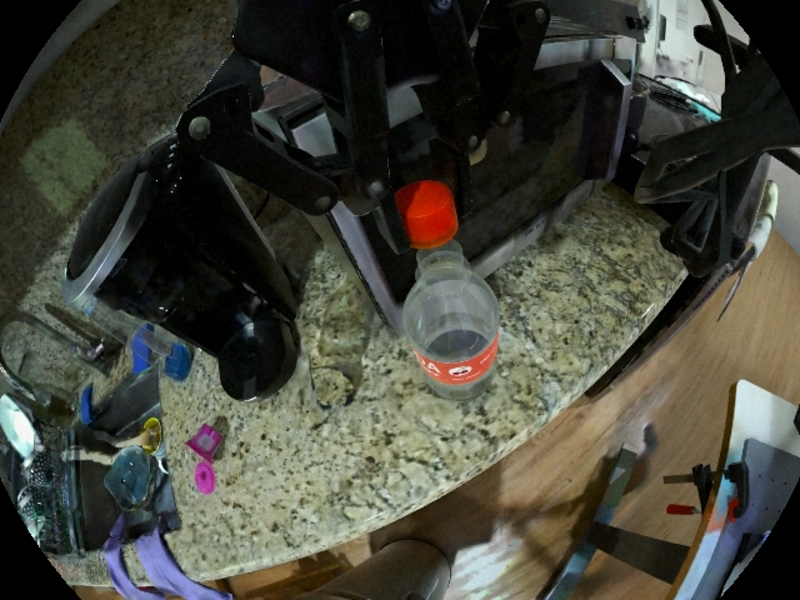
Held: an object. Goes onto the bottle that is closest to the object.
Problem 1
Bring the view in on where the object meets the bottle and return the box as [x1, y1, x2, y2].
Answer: [360, 170, 510, 320]
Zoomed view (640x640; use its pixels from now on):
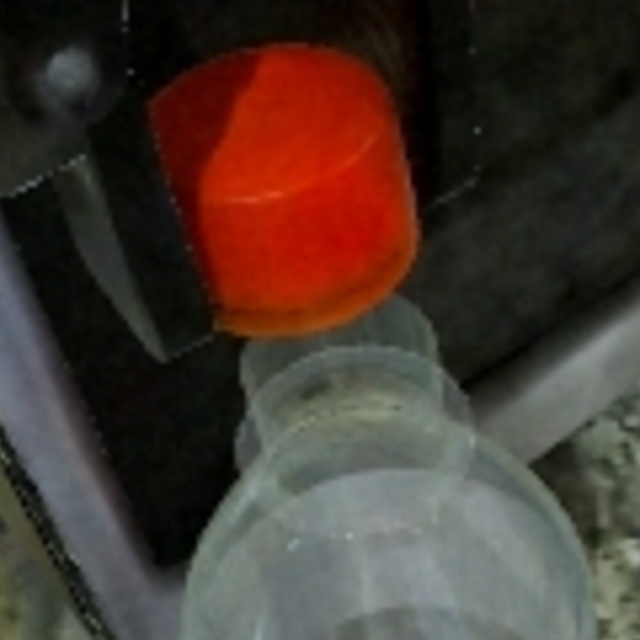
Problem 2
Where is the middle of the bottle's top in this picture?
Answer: (354, 432)
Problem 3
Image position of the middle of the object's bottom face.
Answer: (291, 245)
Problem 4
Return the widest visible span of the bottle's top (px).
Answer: 239 px
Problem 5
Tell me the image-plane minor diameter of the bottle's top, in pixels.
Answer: 186 px
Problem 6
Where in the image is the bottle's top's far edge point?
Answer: (335, 345)
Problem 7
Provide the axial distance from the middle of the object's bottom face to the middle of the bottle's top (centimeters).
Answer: 3.5 cm
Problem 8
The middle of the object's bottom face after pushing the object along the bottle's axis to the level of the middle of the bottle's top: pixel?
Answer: (332, 424)
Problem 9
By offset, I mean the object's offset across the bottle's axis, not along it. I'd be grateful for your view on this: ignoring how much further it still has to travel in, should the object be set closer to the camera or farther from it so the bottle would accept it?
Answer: closer
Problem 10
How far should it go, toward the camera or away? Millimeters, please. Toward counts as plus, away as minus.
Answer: +2 mm
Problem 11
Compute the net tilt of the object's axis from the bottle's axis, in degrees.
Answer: 2°
